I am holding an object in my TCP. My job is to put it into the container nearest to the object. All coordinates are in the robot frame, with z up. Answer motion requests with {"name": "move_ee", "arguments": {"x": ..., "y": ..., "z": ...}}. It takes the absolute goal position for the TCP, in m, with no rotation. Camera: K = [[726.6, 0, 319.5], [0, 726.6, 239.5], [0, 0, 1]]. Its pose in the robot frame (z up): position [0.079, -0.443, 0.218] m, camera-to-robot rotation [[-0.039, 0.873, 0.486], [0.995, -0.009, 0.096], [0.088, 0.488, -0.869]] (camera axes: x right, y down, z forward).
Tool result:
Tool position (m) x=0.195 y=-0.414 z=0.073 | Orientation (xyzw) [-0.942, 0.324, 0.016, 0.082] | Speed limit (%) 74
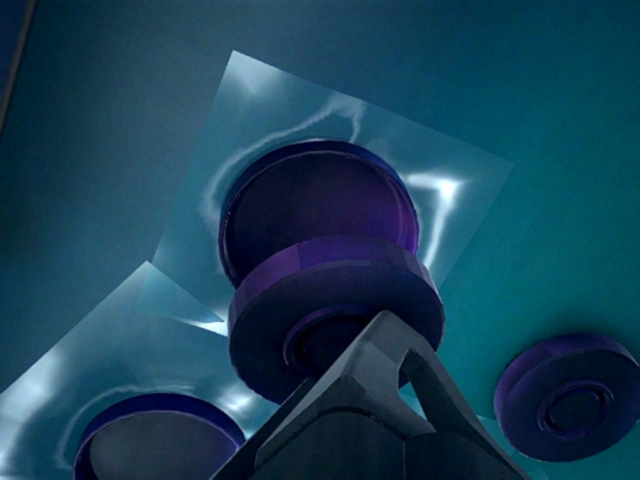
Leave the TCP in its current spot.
{"name": "move_ee", "arguments": {"x": 0.195, "y": -0.414, "z": 0.073}}
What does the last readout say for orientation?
[-0.942, 0.324, 0.016, 0.082]
